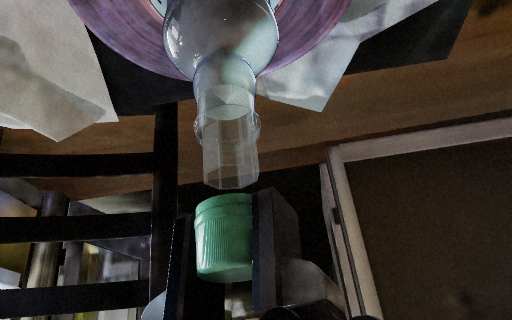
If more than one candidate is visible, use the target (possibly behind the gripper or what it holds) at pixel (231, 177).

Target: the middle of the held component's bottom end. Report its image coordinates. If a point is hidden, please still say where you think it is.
[231, 208]
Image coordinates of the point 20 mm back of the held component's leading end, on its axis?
[236, 266]
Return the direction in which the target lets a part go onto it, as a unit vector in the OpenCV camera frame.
[-0.10, -0.86, 0.50]
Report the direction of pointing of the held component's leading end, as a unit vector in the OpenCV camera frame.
[-0.11, -0.86, 0.50]
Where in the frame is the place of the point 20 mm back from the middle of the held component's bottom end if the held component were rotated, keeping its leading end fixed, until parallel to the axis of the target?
[235, 266]
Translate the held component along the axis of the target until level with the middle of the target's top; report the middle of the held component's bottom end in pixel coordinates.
[230, 183]
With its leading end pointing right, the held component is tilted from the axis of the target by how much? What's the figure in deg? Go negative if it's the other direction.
-1
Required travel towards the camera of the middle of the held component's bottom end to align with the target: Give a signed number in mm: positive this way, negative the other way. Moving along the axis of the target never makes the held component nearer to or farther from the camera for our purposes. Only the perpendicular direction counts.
4.8
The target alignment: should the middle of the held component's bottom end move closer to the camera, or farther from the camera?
Closer
